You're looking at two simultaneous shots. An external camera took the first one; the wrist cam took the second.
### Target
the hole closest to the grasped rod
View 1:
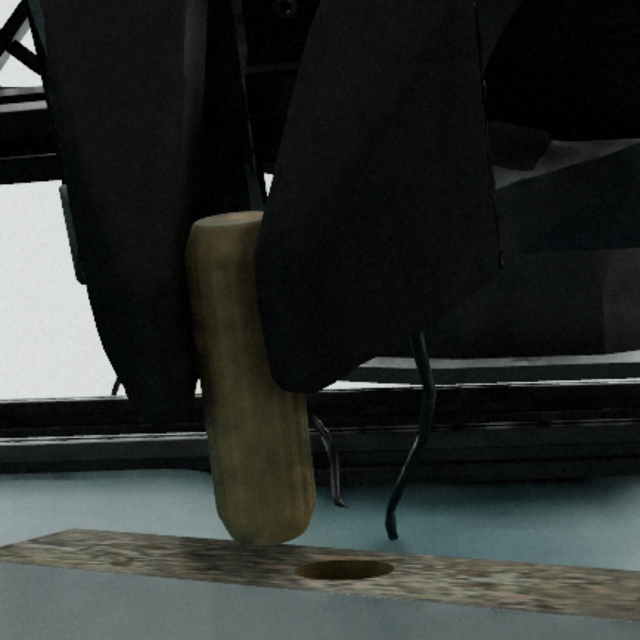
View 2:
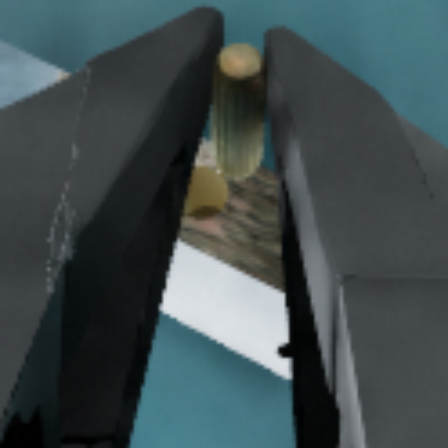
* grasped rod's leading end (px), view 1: (269, 531)
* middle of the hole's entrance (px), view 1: (344, 570)
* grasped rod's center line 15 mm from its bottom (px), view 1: (247, 345)
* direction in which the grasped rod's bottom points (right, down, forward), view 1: [0.10, 0.97, 0.21]
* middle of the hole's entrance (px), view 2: (201, 192)
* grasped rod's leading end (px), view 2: (236, 161)
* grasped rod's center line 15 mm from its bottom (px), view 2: (239, 101)
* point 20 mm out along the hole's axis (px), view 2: (192, 140)
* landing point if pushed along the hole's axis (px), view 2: (237, 171)
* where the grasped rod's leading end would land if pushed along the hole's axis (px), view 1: (271, 580)
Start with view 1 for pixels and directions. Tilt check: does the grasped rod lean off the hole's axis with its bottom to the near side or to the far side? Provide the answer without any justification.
far side
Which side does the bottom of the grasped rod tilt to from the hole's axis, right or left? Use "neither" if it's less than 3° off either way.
right
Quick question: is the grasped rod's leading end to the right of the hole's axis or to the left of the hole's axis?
left
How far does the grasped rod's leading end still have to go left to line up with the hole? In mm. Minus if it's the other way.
-5.8
